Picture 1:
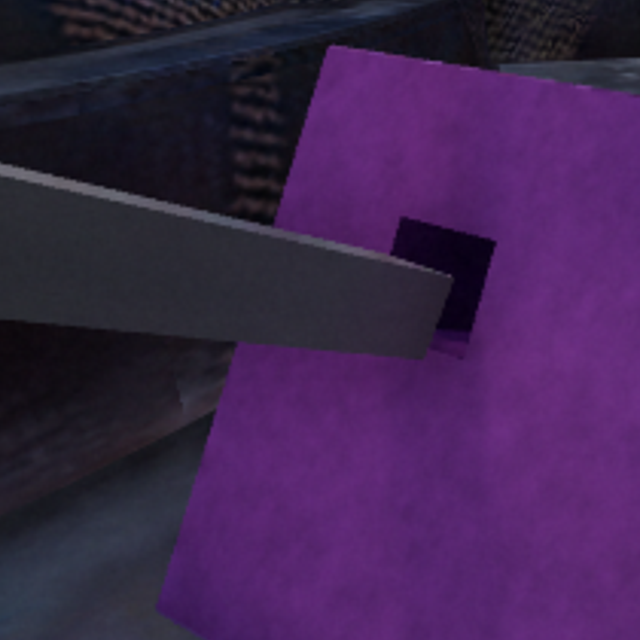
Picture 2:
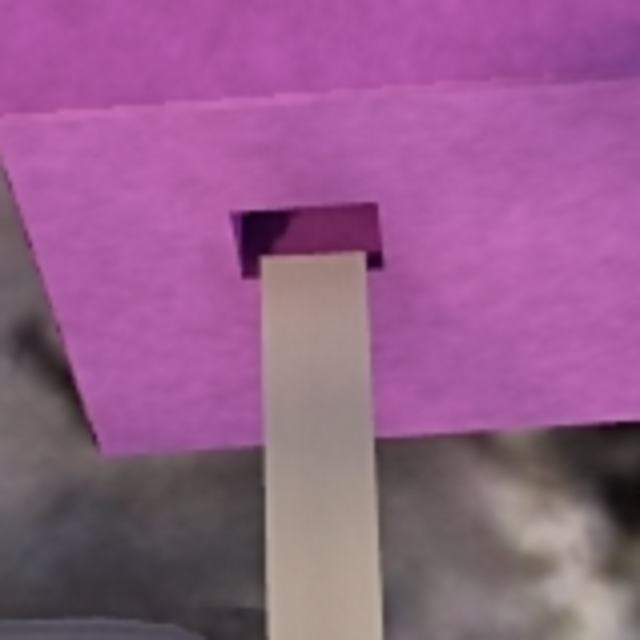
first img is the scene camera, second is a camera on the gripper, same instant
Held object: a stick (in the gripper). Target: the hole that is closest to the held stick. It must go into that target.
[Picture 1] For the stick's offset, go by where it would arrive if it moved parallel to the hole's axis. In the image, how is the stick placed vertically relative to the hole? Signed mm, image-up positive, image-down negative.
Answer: -1.9 mm

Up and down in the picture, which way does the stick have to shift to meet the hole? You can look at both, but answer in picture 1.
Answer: Up

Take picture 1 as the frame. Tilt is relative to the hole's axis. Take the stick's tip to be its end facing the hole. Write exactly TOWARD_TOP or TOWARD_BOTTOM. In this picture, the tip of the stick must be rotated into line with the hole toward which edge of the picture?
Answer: TOWARD_TOP
